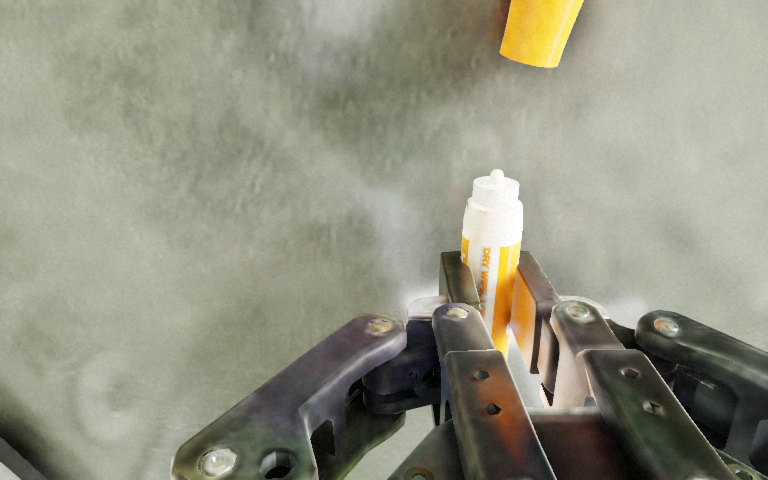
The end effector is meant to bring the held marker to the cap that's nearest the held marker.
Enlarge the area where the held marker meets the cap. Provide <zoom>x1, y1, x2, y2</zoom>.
<zoom>310, 0, 680, 370</zoom>
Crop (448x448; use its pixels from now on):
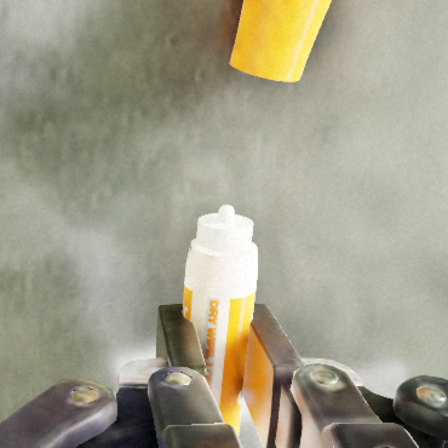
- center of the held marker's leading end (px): (227, 205)
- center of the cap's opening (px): (264, 70)
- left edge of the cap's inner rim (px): (233, 63)
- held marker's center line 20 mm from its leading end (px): (219, 284)
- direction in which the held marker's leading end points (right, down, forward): [0.00, -0.91, -0.41]
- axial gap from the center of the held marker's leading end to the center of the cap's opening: 29 mm
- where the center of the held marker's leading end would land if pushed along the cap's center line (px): (266, 78)
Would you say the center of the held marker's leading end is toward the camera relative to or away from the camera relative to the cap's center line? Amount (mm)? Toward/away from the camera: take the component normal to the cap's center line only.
7 mm toward
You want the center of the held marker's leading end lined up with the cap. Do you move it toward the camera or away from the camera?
away
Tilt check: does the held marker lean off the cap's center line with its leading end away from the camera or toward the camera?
away
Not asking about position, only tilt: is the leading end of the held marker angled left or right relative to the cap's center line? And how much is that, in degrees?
11 deg left
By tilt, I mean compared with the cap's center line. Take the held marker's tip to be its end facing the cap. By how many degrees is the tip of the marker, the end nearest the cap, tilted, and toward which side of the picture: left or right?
11° to the left
